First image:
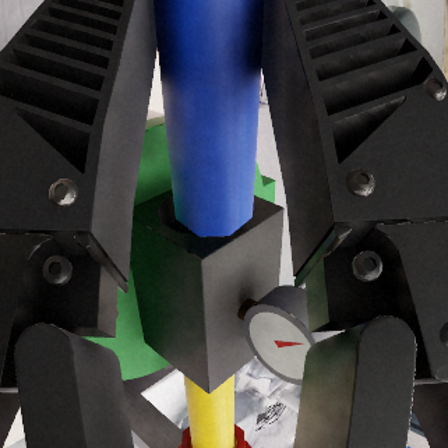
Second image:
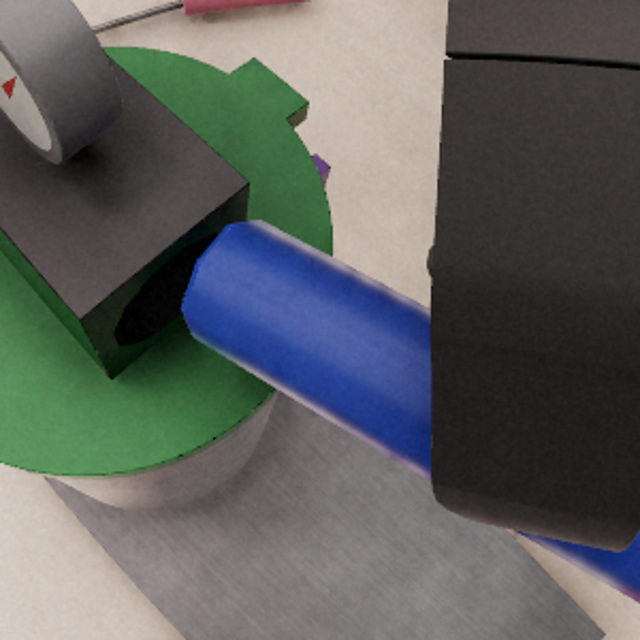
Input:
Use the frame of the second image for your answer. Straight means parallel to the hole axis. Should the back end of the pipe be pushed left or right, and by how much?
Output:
Left, 14.1°
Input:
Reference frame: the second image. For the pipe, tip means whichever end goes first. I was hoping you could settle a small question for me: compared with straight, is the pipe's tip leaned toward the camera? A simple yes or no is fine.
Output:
No
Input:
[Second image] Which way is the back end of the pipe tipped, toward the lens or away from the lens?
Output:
Toward the lens
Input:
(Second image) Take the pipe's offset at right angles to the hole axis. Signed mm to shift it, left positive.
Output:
8.2 mm
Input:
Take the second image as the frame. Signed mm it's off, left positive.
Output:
-8.2 mm
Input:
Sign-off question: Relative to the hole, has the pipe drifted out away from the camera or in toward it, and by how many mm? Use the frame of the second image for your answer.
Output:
In toward the camera, 8.9 mm
